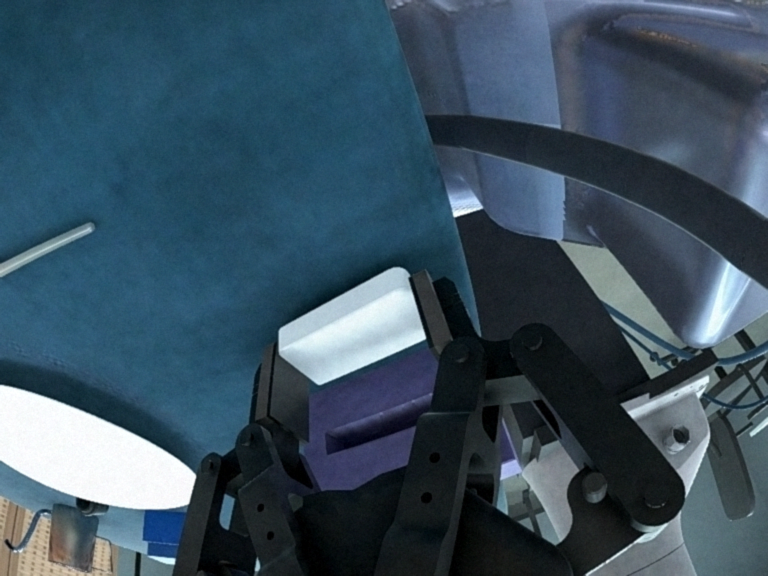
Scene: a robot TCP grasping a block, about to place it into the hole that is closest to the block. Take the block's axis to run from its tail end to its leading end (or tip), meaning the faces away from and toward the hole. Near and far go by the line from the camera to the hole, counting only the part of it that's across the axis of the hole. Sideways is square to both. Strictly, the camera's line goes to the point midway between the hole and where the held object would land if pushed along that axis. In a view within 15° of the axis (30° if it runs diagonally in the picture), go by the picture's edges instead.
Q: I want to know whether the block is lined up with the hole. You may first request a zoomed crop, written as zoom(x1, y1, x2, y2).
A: zoom(260, 240, 550, 530)
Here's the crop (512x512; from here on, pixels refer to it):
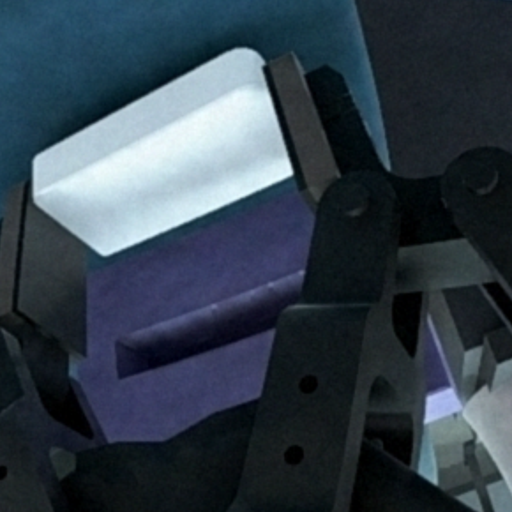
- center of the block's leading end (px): [202, 194]
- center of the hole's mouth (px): [208, 328]
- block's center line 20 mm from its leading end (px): [159, 149]
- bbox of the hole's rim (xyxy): [114, 269, 316, 380]
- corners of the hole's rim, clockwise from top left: [114, 338], [304, 269], [316, 312], [117, 380]
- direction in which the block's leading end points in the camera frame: [0.43, 0.59, 0.68]
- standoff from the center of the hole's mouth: 31.2 mm
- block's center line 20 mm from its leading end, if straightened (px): [160, 147]
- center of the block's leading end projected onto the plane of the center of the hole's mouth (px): [253, 252]
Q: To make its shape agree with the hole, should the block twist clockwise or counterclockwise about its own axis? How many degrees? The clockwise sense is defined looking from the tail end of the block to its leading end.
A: 1 degree clockwise
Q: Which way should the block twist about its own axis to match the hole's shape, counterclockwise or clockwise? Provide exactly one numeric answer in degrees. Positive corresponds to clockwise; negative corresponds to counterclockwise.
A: +1
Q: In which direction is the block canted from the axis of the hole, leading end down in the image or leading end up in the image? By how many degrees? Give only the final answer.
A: 1 degree up
